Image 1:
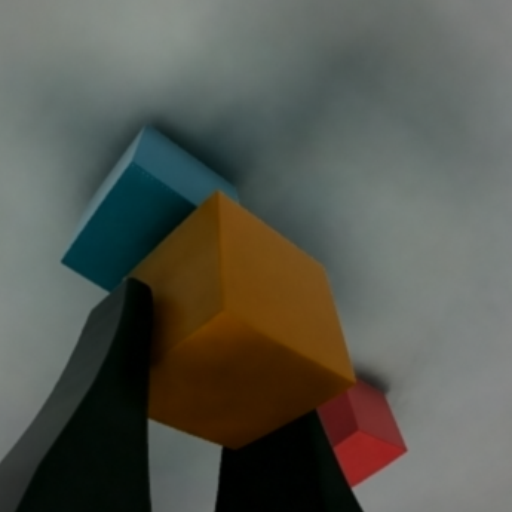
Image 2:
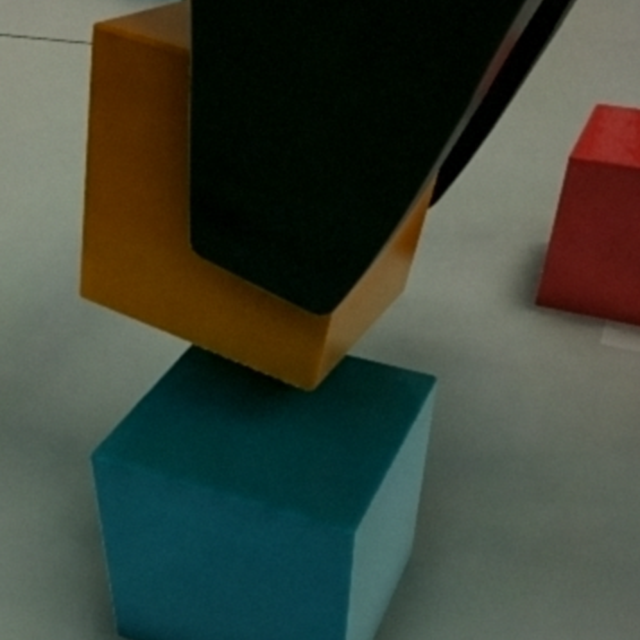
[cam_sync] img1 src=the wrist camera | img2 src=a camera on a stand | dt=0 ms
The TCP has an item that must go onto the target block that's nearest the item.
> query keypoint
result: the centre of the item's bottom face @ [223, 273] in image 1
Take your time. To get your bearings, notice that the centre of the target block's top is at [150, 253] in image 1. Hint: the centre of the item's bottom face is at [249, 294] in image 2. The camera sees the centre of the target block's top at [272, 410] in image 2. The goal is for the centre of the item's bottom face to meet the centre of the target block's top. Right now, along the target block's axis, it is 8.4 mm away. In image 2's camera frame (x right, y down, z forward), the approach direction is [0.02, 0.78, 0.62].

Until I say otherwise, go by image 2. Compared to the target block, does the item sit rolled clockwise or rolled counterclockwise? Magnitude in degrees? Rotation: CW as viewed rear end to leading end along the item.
clockwise, 3°
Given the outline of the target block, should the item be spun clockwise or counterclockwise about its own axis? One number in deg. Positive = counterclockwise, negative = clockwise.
3
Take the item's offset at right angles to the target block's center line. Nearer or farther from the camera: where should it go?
nearer
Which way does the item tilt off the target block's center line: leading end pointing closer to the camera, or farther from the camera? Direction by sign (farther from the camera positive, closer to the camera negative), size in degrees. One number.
-1
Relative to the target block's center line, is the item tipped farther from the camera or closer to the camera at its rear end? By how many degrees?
farther, 1°
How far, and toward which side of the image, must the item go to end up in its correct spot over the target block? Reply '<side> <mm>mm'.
right 4mm
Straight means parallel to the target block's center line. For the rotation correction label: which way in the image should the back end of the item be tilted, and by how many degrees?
Left, 9°
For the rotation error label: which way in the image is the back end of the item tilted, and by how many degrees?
Right, 9°
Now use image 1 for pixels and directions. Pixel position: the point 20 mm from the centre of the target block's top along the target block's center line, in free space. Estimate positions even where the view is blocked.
[144, 294]
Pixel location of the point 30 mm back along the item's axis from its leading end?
[228, 361]
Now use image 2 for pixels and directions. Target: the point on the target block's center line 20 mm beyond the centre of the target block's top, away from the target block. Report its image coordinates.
[273, 292]
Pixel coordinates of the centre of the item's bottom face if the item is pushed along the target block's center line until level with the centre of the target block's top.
[249, 339]
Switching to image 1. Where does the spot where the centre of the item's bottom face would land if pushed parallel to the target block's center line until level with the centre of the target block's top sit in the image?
[221, 257]
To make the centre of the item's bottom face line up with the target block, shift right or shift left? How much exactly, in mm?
left, 21 mm
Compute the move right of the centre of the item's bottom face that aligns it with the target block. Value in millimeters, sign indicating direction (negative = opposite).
-21
